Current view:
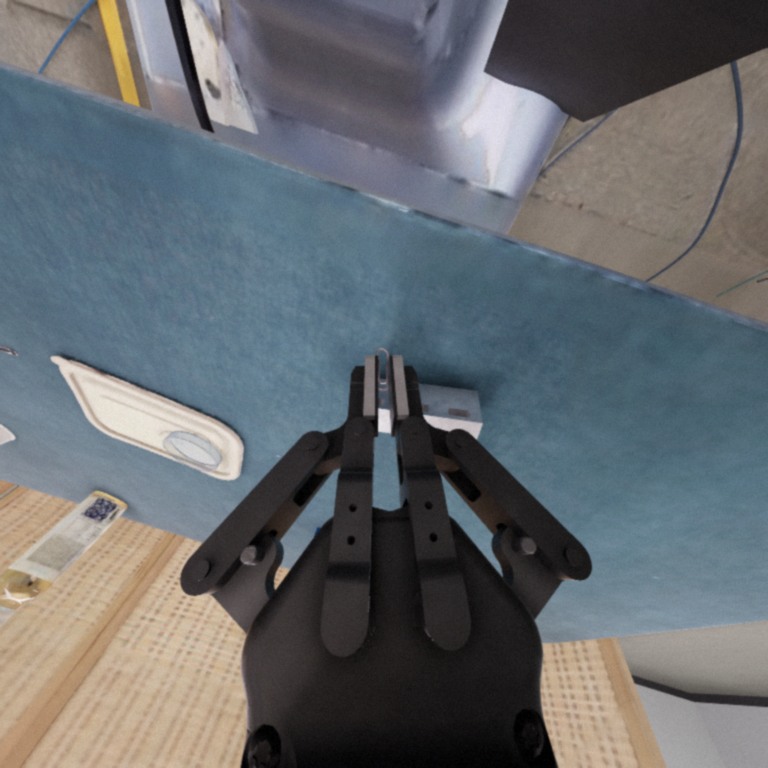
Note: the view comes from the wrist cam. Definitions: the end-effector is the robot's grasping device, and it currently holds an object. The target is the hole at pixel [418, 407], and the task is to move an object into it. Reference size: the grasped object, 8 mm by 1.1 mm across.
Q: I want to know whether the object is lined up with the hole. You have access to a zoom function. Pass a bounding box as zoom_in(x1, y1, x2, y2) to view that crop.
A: zoom_in(290, 320, 440, 470)
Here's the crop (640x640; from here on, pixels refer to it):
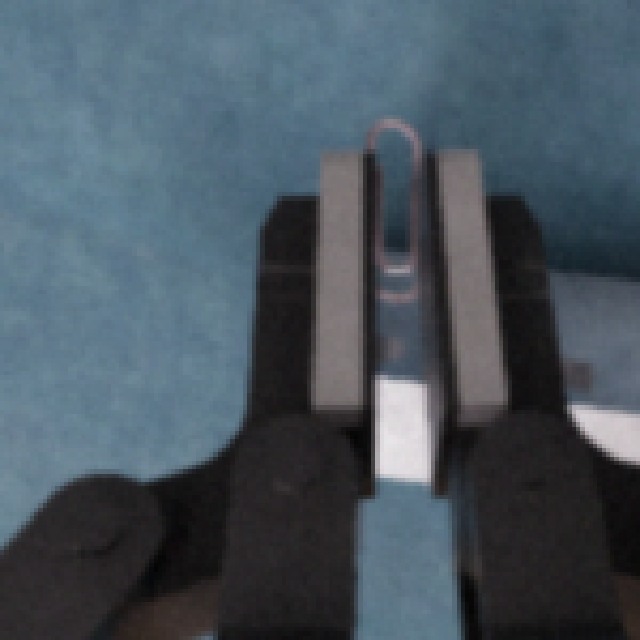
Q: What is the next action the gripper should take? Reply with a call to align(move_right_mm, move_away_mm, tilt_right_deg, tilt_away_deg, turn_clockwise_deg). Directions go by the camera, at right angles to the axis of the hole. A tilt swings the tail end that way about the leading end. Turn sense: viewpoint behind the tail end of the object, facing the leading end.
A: align(22.9, 3.5, 0, -3, 0)
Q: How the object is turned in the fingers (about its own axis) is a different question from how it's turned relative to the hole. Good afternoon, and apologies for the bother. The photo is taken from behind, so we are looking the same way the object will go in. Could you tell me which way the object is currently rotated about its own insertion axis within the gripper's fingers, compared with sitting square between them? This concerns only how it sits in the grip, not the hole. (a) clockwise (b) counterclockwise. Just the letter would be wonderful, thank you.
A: a
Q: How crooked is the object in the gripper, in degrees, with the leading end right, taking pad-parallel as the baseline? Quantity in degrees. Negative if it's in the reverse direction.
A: +0.2
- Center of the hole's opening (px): [549, 371]
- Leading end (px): [395, 300]
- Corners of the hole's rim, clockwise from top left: [507, 351], [595, 363], [593, 392], [502, 380]
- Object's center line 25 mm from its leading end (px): [397, 143]
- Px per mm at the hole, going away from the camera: 4.7
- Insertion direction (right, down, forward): [-0.01, 0.78, 0.63]
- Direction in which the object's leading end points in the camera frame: [-0.01, 0.81, 0.59]
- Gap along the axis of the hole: 14.4 mm
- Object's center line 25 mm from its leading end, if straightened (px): [397, 148]
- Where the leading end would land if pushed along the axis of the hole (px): [394, 375]
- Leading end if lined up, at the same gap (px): [559, 297]
